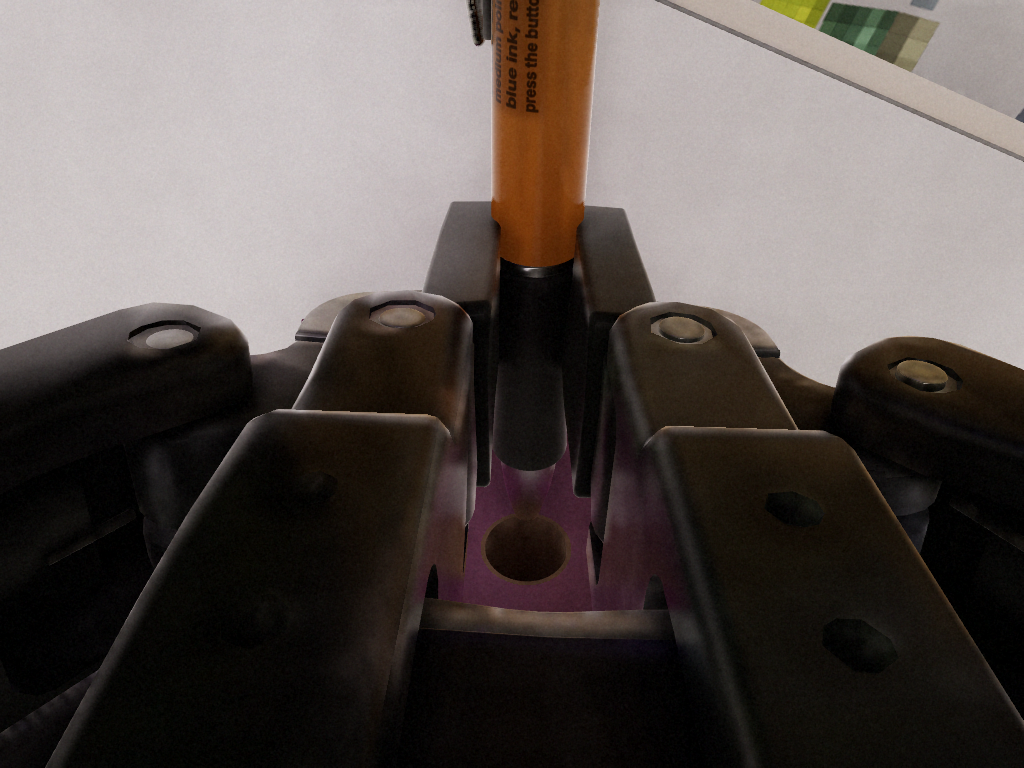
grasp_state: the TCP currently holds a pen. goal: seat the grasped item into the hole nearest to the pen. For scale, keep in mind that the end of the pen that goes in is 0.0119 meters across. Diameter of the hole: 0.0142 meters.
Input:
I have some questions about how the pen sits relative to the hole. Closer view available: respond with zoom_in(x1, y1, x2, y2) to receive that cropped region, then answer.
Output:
zoom_in(390, 340, 710, 660)
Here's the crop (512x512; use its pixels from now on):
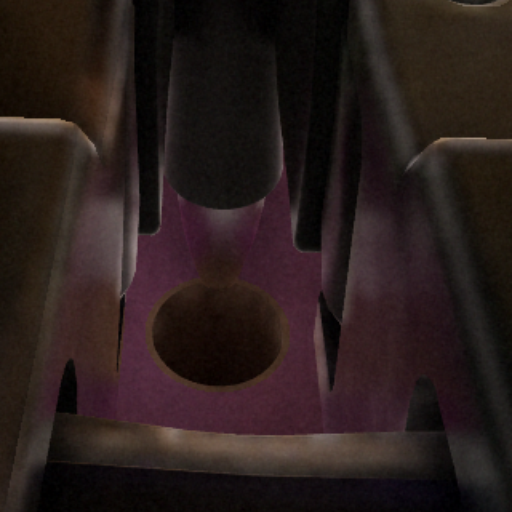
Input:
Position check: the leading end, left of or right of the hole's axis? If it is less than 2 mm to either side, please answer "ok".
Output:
ok
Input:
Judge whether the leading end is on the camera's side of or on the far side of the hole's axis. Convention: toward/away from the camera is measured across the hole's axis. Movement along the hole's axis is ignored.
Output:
far side
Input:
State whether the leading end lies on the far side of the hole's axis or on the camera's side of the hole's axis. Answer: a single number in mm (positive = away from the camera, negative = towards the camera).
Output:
3.8
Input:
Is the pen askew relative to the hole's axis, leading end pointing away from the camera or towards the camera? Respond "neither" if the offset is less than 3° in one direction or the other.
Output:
neither
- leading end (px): (218, 278)
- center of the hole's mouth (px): (217, 331)
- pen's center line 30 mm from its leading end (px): (226, 67)
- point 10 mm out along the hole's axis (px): (220, 270)
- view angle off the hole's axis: 38°
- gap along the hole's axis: 4.3 mm
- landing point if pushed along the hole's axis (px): (217, 304)
